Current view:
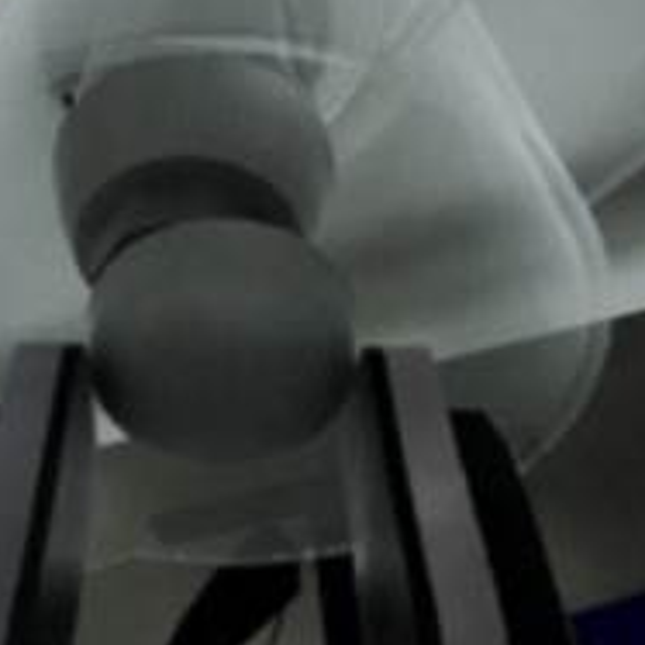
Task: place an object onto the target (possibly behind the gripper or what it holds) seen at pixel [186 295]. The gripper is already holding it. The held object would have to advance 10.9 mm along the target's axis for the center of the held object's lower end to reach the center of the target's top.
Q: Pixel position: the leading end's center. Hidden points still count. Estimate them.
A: [221, 327]
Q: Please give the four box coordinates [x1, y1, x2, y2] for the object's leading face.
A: [87, 219, 357, 415]
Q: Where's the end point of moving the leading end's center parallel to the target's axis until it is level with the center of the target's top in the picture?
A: [222, 263]
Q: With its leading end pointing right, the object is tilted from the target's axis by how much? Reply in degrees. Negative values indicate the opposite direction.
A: 0
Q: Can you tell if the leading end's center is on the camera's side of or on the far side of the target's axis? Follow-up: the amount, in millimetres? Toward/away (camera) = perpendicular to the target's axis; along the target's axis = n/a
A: 5.4 mm to the camera's side
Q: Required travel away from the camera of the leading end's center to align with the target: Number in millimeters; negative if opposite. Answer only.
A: 5.4
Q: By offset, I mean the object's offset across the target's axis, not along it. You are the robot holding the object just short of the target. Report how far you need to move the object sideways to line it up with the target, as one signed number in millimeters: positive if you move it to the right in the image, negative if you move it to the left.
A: -4.3 mm
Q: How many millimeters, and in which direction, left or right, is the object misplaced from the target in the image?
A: 4.3 mm, right
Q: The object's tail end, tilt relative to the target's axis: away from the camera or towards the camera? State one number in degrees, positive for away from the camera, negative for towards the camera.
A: -1
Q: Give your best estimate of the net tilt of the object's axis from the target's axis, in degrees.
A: 1
